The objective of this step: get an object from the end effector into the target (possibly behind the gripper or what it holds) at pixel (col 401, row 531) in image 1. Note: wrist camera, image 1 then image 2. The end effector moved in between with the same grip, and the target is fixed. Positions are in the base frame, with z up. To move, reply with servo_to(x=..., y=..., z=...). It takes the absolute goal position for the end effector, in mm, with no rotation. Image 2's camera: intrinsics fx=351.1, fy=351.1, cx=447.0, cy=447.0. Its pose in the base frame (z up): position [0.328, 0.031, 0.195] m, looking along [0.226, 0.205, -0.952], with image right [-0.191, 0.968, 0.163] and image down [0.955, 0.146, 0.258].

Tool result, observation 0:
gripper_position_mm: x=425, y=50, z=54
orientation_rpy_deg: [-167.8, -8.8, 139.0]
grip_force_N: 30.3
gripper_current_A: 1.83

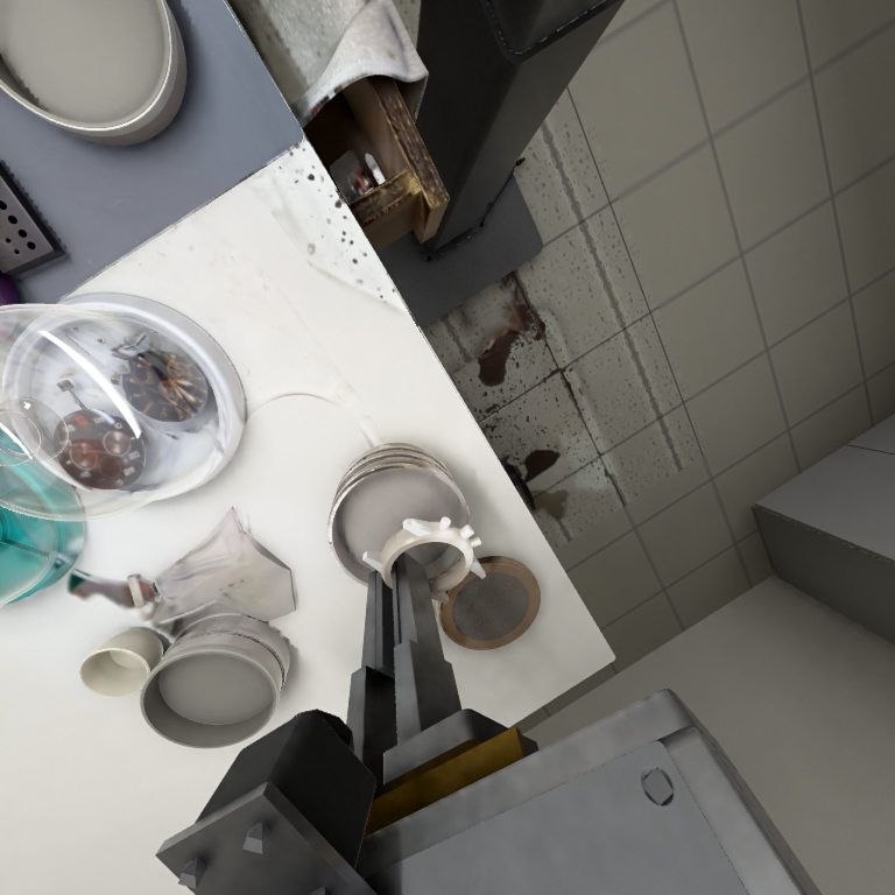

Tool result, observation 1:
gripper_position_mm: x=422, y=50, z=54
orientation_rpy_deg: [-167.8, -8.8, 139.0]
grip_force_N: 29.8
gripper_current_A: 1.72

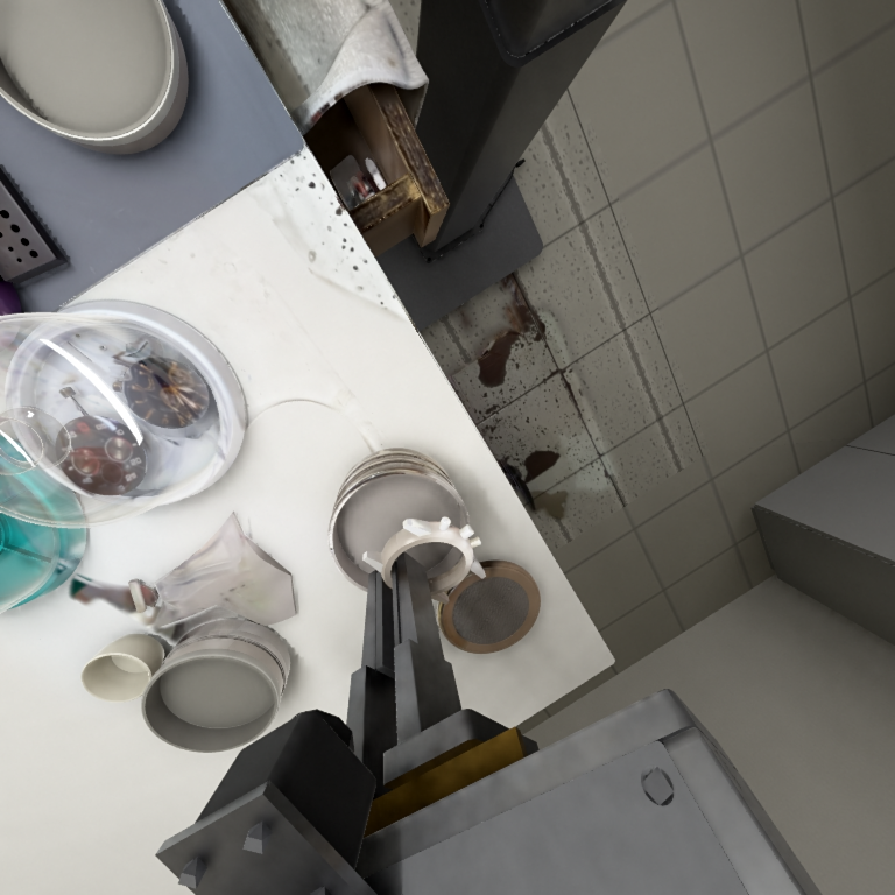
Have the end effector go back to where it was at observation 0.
servo_to(x=425, y=50, z=54)

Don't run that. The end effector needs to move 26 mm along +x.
servo_to(x=448, y=50, z=54)
